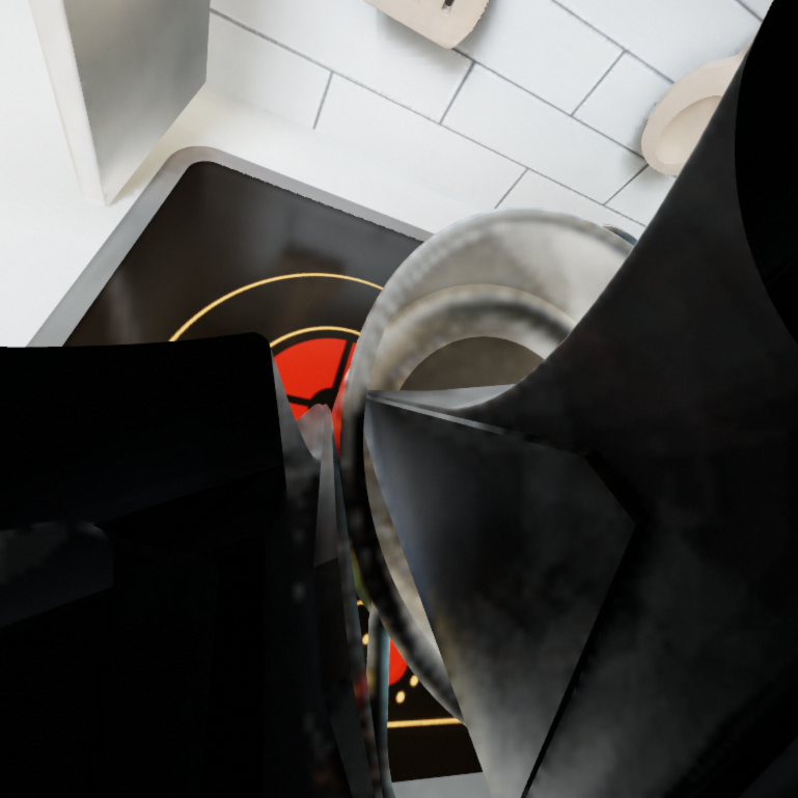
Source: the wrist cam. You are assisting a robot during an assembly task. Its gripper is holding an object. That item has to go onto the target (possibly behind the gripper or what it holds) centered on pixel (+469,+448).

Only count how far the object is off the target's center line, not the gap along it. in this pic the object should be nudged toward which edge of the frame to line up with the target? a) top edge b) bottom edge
a
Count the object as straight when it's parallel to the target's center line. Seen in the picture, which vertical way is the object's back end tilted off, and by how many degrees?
Down, 4°
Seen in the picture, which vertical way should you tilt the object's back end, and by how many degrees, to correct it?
Up, 4°
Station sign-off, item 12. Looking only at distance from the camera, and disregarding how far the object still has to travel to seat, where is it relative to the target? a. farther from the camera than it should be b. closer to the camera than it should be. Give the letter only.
b
